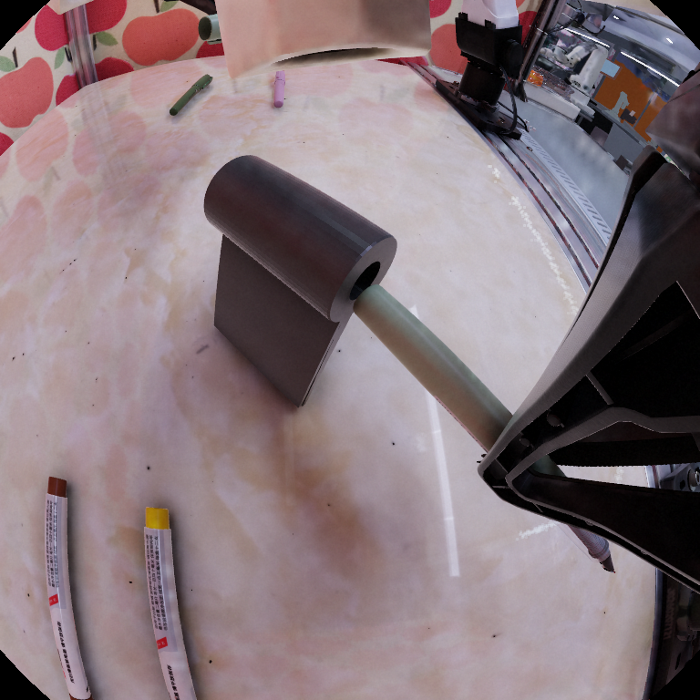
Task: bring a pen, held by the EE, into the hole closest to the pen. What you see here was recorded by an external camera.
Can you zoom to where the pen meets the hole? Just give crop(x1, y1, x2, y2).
crop(280, 190, 520, 430)
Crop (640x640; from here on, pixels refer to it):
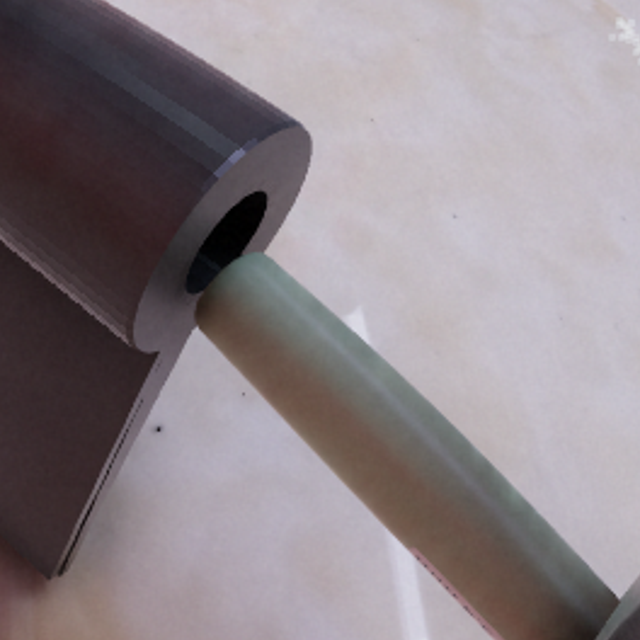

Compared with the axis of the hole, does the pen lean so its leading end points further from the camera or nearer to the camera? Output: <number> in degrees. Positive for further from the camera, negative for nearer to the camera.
-0.8

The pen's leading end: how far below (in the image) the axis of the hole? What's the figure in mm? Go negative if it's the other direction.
3.3

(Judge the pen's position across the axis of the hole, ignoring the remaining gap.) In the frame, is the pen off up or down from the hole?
down

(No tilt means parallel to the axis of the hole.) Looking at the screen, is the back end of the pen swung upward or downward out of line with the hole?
downward

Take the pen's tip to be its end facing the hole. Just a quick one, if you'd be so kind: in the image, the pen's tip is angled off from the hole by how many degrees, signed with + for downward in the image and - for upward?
-6.1°

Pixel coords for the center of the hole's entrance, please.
(227, 243)

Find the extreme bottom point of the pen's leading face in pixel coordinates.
(188, 318)

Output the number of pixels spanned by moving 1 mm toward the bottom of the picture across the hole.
10.3

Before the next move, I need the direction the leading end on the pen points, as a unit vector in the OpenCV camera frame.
[-0.69, -0.71, 0.16]

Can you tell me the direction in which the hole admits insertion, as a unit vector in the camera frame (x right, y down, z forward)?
[-0.75, -0.63, 0.20]

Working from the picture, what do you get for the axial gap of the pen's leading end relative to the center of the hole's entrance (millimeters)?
1.7 mm

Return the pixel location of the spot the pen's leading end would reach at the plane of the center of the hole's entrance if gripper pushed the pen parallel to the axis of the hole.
(209, 271)

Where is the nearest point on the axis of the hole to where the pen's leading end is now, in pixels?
(241, 253)
